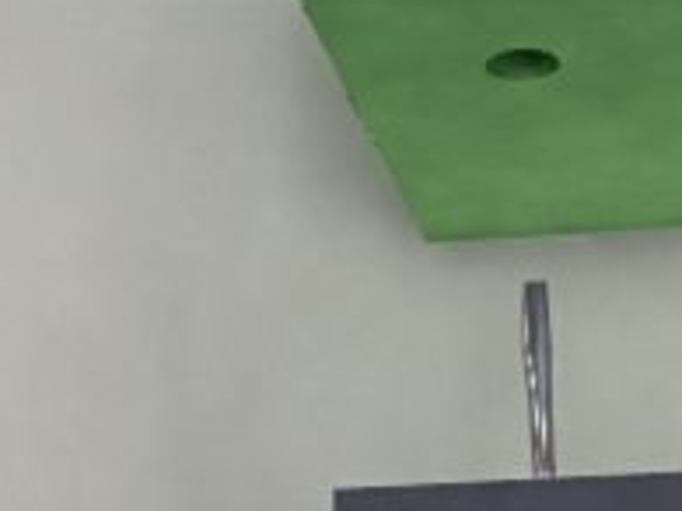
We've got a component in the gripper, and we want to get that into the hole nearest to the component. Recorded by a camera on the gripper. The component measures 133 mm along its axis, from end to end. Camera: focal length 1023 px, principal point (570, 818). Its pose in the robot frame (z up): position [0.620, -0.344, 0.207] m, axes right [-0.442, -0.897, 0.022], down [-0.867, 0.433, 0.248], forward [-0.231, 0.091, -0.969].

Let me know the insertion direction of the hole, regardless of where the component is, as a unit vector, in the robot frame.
[0.92, -0.39, 0.00]

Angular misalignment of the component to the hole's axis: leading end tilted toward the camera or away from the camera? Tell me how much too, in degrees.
toward, 2 degrees
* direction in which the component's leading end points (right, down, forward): [-0.05, -0.96, -0.28]

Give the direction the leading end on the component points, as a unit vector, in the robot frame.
[0.92, -0.39, 0.04]
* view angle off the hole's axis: 68 degrees

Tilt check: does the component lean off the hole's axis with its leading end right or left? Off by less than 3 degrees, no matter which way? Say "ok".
ok

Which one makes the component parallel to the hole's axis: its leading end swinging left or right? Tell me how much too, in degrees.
0 degrees

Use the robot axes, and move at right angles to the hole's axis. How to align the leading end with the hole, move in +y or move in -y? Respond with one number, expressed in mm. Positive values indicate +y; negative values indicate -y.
0
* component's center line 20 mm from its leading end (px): (543, 453)

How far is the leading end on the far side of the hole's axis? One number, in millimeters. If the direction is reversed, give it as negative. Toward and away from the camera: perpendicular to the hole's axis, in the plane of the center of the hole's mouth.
0
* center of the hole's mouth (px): (522, 65)
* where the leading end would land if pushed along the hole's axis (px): (521, 64)
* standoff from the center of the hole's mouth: 23 mm
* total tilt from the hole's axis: 2 degrees
